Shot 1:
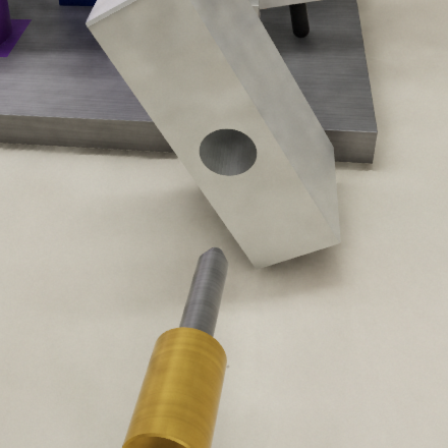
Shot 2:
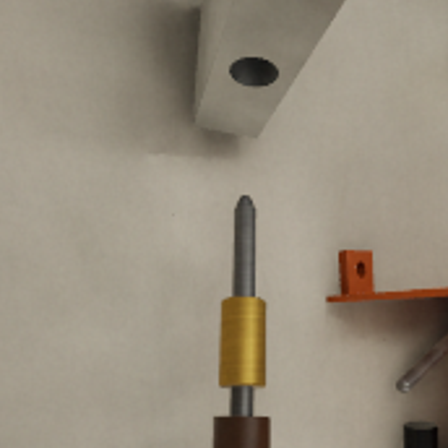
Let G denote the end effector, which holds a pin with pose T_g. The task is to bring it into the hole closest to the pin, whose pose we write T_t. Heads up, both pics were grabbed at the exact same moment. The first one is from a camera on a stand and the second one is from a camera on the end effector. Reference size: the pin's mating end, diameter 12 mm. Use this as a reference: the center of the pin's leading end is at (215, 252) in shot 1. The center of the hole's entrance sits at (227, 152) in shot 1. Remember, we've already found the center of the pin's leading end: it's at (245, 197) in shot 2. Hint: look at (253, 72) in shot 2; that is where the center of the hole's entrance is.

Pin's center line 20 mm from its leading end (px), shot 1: (199, 318)
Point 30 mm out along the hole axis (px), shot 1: (217, 238)
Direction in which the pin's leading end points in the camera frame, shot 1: [0.26, -0.45, 0.85]
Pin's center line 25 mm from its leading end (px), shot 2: (243, 286)
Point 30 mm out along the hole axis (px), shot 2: (246, 182)
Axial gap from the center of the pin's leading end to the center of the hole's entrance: 34.1 mm
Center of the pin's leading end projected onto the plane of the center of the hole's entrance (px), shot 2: (254, 72)
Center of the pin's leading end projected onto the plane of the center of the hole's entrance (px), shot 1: (228, 152)
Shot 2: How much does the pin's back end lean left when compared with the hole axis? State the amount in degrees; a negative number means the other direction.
-3
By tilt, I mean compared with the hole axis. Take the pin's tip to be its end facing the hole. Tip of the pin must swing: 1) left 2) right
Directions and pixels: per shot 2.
2
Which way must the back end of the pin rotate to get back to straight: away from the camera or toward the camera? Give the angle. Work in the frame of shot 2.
Away from the camera, 8°
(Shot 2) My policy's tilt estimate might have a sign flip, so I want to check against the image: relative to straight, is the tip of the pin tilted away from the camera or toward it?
The tip is tilted away from the camera.
